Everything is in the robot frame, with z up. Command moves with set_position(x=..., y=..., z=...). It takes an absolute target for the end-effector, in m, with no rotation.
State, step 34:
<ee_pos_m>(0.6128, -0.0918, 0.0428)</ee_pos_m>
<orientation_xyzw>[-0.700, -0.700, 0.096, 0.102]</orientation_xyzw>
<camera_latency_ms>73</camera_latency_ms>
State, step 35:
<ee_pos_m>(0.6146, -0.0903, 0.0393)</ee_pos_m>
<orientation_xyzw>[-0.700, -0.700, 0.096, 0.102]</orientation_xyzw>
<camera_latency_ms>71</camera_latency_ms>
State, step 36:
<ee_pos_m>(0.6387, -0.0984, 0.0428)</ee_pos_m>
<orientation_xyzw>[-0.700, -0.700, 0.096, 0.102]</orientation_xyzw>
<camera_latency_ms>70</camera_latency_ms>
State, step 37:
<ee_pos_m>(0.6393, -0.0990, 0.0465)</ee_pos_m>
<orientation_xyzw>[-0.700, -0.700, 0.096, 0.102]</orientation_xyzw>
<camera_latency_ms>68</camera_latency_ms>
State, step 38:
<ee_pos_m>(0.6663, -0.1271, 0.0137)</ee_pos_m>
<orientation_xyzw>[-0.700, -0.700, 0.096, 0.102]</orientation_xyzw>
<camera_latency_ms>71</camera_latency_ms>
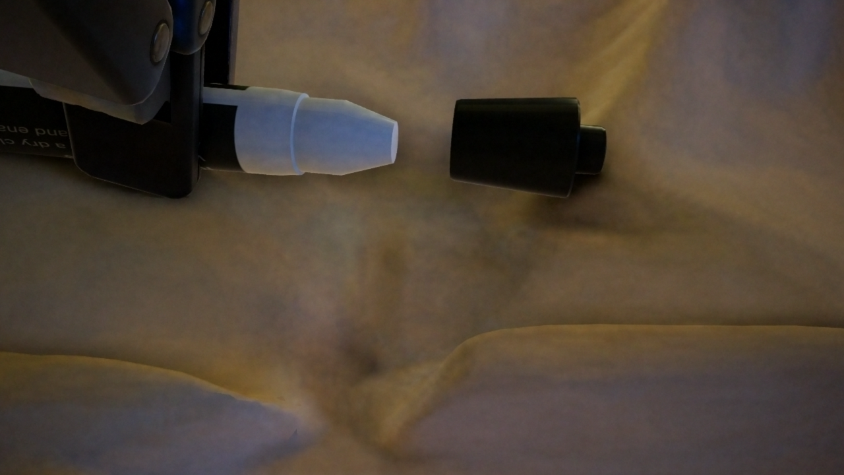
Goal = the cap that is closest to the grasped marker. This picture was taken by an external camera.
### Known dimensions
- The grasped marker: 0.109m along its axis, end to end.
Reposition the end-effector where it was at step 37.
set_position(x=0.6393, y=-0.0990, z=0.0465)
